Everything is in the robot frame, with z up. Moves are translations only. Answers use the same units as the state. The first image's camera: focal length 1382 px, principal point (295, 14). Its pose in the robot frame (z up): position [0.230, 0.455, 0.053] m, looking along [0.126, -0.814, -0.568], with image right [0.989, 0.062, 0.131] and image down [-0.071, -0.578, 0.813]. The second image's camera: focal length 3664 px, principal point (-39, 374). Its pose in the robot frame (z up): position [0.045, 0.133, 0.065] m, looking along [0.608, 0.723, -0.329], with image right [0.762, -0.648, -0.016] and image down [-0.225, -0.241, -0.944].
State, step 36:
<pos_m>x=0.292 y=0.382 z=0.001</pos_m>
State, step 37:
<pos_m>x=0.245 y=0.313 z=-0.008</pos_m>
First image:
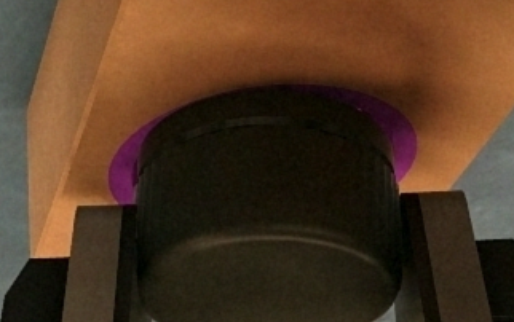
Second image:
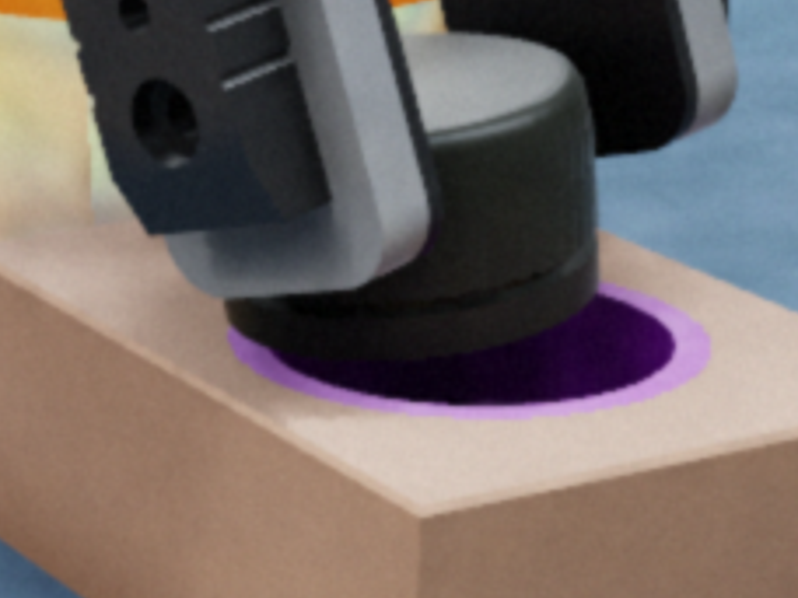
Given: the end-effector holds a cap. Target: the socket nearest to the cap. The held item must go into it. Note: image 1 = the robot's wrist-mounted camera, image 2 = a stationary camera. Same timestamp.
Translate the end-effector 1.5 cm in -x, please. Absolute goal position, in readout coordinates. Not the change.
x=0.230 y=0.313 z=-0.008
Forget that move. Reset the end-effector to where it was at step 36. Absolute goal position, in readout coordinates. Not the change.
x=0.292 y=0.382 z=0.001
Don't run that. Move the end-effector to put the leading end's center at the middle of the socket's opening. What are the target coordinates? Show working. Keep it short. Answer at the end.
Now at x=0.245 y=0.313 z=-0.008
Move by x=0.000 y=-0.006 z=-0.002
x: 0.245 + 0.000 = 0.245
y: 0.313 - 0.006 = 0.307
z: -0.008 - 0.002 = -0.010
=> x=0.245 y=0.307 z=-0.010
